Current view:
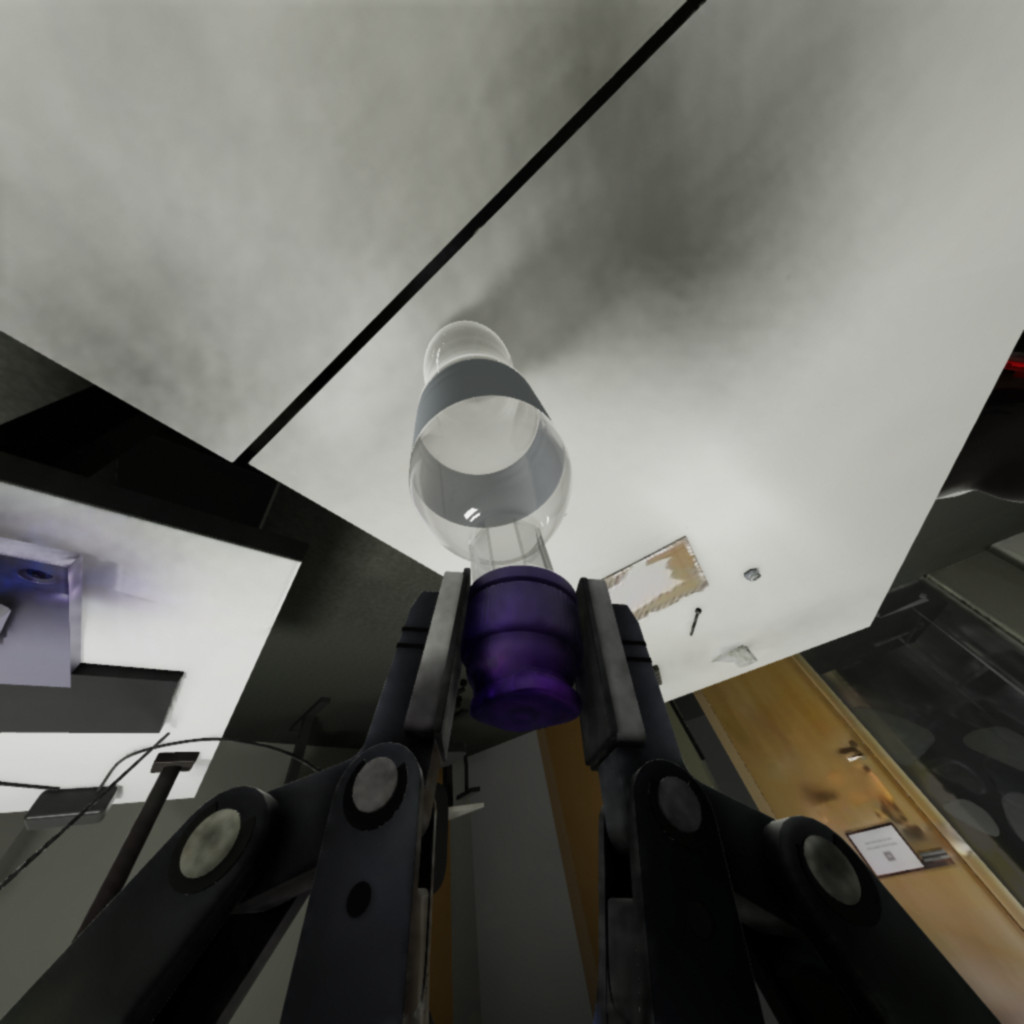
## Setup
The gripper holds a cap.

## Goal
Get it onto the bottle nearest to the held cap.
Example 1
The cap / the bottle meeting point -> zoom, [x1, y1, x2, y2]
[370, 490, 660, 780]
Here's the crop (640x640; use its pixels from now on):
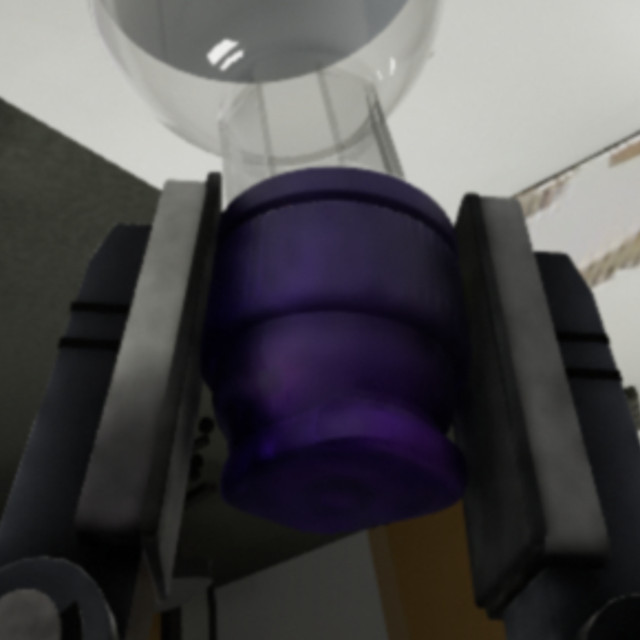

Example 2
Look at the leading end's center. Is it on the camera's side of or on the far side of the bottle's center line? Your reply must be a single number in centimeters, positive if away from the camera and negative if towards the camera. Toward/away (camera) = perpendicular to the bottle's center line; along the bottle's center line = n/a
-0.4

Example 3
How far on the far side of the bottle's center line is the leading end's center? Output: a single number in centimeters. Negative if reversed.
-0.4

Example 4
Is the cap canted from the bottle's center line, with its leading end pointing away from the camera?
Yes

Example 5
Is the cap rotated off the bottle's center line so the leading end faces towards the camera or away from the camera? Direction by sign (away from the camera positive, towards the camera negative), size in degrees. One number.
6

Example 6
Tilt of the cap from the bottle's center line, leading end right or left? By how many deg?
11° right
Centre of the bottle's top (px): x=324, y=221
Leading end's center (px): x=334, y=248
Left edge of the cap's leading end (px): x=214, y=257
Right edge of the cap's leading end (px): x=459, y=239
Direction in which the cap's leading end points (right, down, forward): [0.03, -0.61, 0.80]
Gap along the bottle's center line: 0.7 cm
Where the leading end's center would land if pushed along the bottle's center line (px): x=325, y=206
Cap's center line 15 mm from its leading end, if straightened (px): x=360, y=363
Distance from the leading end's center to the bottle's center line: 0.4 cm
